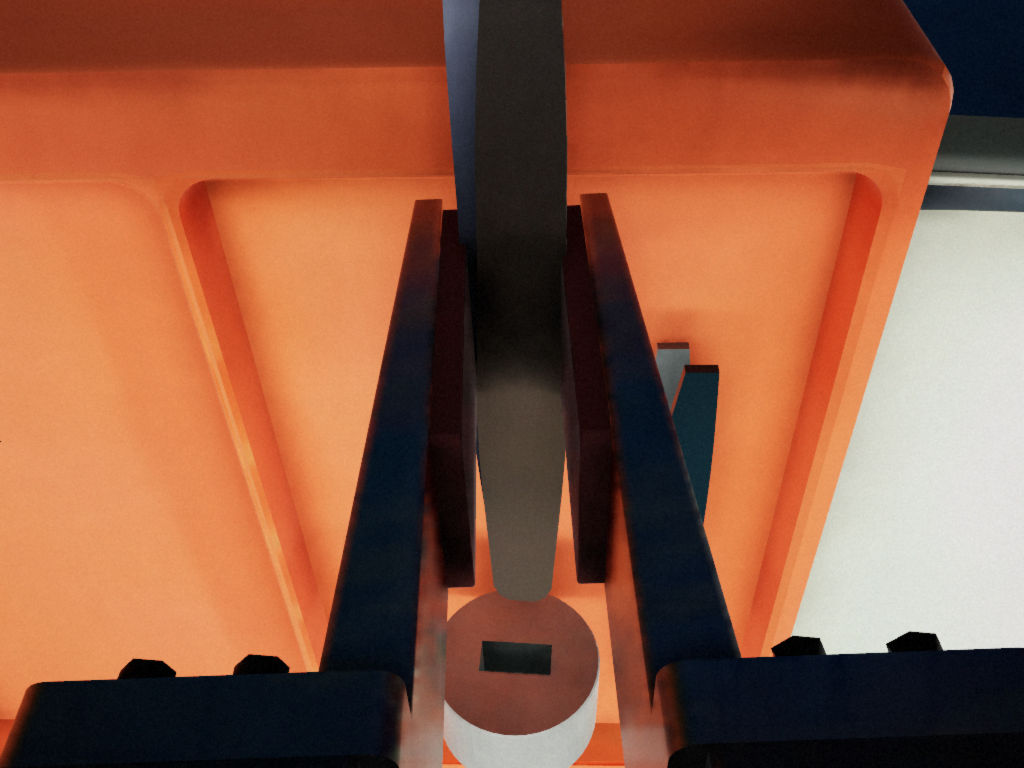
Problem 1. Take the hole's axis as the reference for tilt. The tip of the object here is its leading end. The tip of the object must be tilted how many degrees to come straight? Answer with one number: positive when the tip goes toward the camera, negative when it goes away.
+2°

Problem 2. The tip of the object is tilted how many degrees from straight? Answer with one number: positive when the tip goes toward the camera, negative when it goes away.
-2°

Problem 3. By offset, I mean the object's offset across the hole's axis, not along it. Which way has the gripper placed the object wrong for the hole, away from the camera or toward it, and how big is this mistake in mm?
Toward the camera, 1.5 mm.

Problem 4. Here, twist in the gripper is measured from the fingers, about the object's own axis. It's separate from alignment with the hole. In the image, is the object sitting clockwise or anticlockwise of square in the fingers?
clockwise

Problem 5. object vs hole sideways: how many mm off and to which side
1.7 mm, right

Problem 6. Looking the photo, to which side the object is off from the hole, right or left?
Right
